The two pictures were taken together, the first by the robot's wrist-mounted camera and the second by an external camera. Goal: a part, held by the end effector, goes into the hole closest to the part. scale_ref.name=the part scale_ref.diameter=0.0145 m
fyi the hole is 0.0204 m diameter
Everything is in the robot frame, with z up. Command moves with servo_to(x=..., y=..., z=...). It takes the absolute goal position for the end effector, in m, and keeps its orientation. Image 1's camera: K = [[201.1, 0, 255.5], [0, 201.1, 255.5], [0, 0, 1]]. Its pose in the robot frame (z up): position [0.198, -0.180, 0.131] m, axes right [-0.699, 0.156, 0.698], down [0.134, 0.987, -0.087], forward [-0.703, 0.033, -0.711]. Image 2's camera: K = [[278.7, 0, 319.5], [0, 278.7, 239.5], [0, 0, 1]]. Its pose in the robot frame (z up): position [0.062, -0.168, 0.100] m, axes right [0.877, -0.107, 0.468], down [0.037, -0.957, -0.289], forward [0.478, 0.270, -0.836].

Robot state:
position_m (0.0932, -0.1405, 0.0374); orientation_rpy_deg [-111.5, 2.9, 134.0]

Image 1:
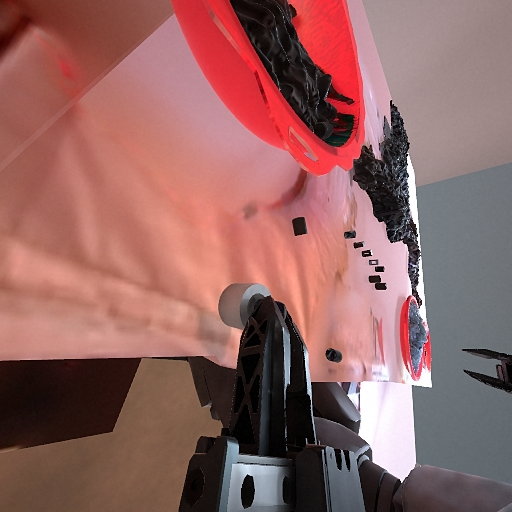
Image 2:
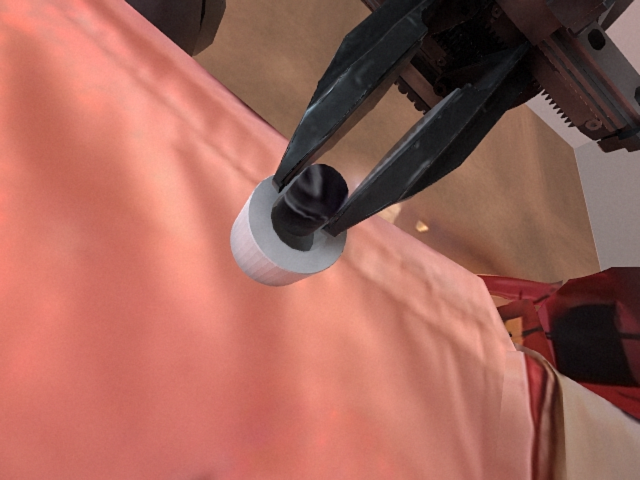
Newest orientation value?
[-111.5, 2.9, 134.0]

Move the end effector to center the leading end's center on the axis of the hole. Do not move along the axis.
servo_to(x=0.0950, y=-0.1418, z=0.0374)
